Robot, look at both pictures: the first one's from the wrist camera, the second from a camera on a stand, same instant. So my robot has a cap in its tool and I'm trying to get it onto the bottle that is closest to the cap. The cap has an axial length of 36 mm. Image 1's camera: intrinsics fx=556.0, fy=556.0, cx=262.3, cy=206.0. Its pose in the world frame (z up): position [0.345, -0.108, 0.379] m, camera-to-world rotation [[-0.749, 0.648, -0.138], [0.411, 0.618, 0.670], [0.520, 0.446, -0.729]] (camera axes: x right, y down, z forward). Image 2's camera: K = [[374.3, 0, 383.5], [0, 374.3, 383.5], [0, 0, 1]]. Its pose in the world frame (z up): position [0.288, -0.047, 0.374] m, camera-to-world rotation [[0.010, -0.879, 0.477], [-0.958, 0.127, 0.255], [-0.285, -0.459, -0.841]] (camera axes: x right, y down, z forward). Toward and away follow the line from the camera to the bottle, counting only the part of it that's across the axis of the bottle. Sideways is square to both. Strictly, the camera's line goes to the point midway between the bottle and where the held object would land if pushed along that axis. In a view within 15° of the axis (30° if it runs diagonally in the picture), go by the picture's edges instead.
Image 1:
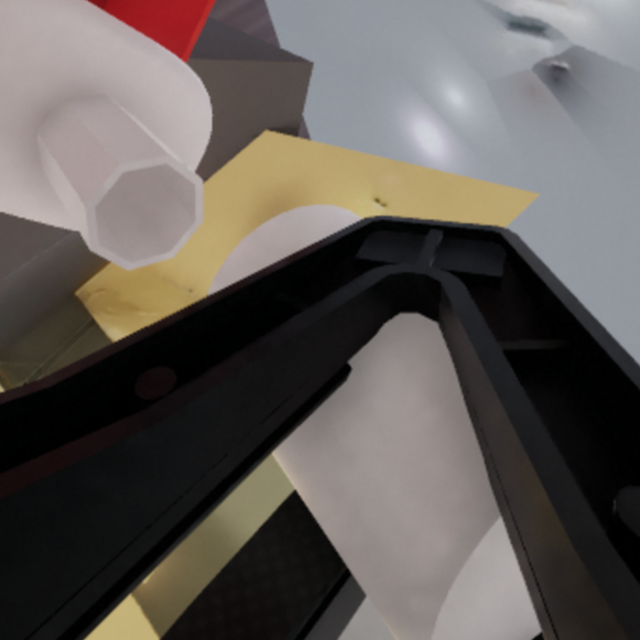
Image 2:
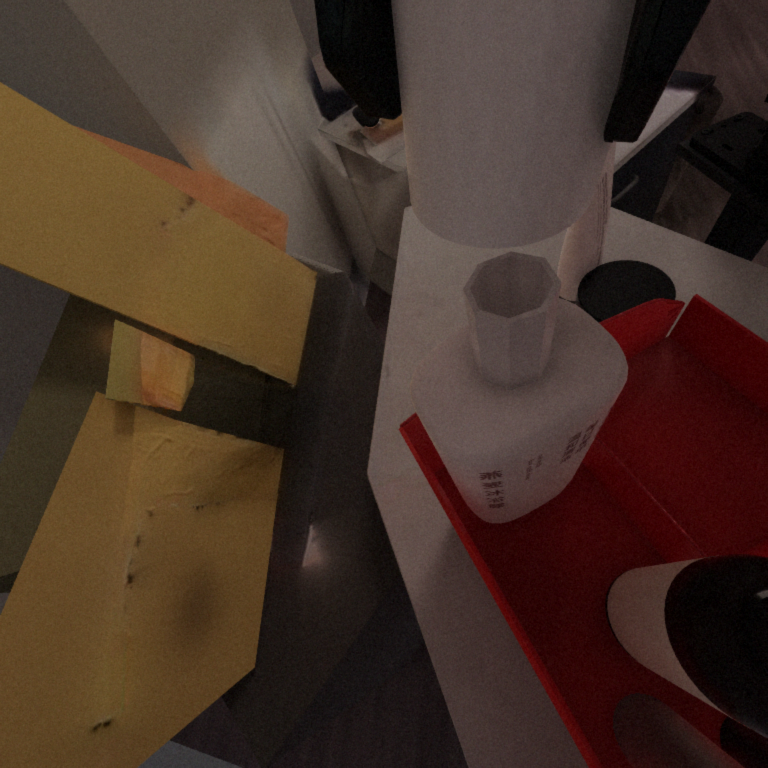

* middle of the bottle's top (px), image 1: (149, 214)
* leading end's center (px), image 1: (298, 301)
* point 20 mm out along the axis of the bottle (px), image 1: (204, 282)
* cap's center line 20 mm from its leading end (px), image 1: (405, 406)
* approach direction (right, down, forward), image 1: [-0.52, -0.45, 0.73]
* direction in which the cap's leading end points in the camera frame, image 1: [-0.46, -0.37, 0.81]
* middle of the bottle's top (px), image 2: (509, 286)
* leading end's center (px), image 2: (497, 186)
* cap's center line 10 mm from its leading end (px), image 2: (506, 111)
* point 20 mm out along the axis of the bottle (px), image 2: (509, 210)
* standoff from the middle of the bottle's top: 30.8 mm
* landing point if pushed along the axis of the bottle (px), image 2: (502, 314)
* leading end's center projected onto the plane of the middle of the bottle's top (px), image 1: (193, 195)

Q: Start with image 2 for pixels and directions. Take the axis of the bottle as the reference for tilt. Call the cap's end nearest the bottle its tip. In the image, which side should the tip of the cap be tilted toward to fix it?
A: Right

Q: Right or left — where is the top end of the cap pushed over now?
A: It is pushed over to the right.

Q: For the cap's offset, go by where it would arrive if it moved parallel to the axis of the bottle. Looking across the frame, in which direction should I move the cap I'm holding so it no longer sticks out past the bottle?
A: To the right.

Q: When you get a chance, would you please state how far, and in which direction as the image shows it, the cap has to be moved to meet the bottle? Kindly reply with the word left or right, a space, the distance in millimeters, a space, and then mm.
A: right 1.8 mm

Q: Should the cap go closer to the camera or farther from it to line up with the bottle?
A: Farther

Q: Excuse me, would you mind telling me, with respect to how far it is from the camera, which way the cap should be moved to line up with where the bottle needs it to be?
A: Farther from the camera

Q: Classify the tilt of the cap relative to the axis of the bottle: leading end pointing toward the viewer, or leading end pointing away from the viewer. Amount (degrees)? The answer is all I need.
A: 1 degree toward

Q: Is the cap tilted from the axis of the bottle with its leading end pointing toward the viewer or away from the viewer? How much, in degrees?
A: 1 degree toward

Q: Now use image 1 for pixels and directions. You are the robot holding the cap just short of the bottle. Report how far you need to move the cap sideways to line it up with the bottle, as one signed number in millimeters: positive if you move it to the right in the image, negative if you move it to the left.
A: -7.4 mm

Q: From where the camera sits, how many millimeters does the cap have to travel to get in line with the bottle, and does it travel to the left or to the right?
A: 7.4 mm, to the left
